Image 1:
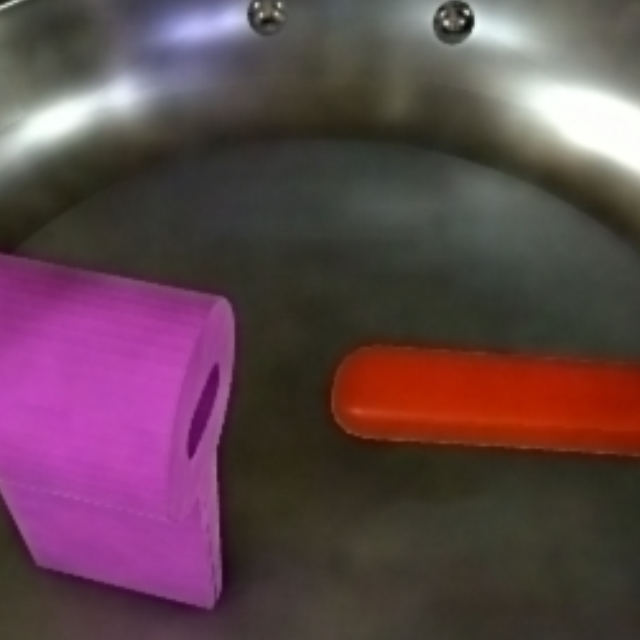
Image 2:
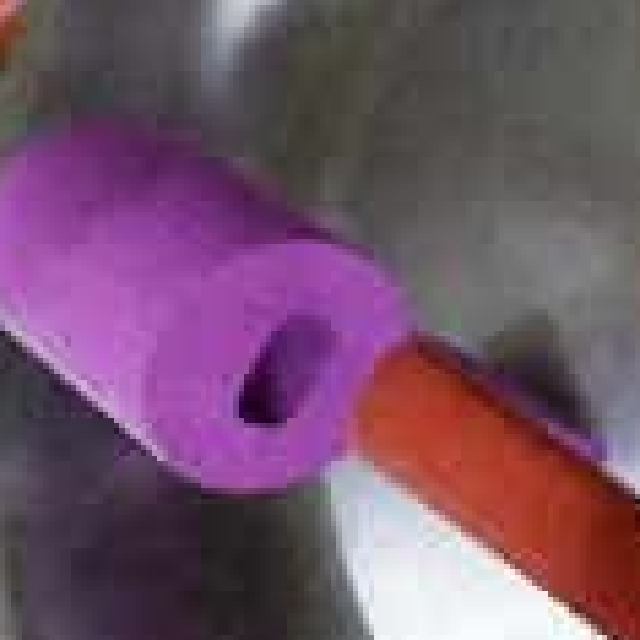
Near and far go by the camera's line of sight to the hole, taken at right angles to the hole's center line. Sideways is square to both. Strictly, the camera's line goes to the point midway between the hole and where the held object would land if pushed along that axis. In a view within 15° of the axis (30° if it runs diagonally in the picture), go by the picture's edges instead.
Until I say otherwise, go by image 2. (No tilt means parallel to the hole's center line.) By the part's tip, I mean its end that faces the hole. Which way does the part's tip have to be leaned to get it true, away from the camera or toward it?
Toward

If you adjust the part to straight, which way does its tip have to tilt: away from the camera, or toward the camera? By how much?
Toward the camera, 10 degrees

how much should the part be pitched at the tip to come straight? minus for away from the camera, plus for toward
+10°

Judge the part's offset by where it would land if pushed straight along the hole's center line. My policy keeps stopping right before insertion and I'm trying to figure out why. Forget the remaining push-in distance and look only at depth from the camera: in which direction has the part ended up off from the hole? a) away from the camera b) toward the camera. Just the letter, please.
b

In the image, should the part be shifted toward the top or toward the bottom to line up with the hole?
Toward the bottom

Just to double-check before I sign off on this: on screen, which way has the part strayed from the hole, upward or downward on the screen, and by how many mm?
Upward, 5 mm
